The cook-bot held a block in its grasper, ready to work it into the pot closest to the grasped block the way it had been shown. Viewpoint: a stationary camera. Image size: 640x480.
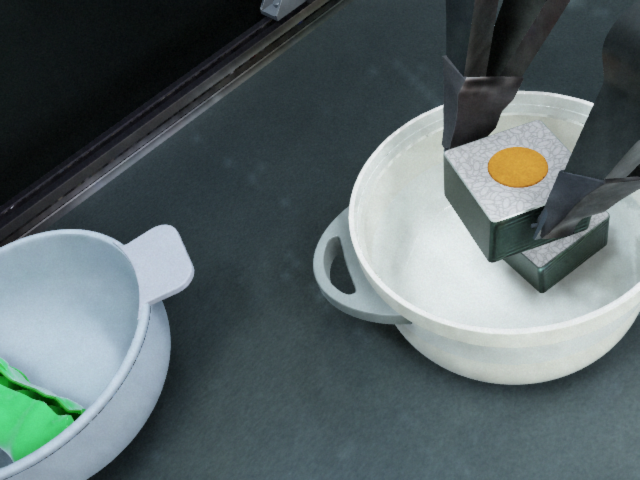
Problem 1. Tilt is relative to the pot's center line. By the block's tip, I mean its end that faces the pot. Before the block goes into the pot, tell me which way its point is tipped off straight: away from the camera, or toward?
Toward
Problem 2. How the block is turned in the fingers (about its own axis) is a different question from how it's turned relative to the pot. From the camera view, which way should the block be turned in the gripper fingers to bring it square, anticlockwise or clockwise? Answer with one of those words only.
anticlockwise
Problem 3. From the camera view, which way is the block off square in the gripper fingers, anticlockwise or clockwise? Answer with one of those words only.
clockwise
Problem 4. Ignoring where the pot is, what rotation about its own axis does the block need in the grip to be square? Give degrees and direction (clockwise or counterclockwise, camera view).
8° counterclockwise
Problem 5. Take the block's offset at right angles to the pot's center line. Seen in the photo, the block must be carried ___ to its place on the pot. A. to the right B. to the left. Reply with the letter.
B
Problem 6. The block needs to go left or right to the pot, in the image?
Left
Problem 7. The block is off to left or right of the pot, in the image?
Right
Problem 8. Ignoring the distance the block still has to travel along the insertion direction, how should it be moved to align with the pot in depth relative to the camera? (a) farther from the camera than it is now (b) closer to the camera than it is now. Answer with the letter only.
a
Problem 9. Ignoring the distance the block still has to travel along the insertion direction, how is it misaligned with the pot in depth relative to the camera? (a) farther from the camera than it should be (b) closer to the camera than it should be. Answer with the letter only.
b
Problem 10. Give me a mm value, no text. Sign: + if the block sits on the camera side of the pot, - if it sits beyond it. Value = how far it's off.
11
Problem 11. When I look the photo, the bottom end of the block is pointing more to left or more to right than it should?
left
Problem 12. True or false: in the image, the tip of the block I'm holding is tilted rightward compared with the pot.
False
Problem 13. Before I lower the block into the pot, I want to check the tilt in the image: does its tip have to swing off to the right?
Yes
